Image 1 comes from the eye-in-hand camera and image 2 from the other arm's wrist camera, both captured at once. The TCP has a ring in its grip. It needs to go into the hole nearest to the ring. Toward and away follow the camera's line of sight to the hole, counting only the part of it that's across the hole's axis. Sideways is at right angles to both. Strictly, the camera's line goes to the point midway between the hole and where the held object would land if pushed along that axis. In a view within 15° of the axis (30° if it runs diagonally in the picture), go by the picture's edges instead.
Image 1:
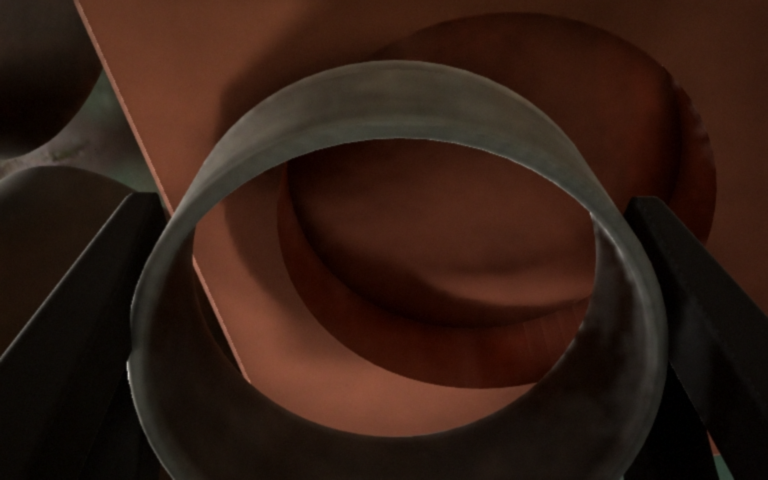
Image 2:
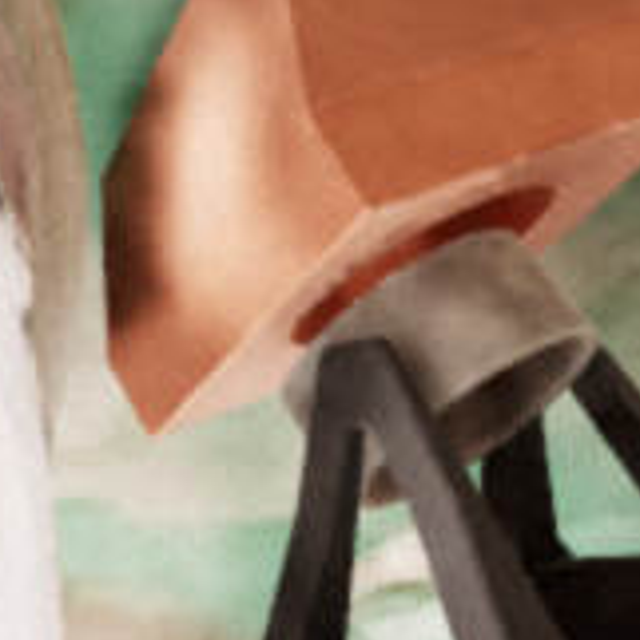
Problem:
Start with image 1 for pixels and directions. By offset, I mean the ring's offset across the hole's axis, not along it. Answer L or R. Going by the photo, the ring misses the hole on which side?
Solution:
L

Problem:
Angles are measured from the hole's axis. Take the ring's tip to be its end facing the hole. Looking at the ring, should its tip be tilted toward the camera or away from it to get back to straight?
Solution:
toward

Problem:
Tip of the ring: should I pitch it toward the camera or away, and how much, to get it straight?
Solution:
Toward, 8°

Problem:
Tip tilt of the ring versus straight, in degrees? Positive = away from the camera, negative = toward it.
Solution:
+8°
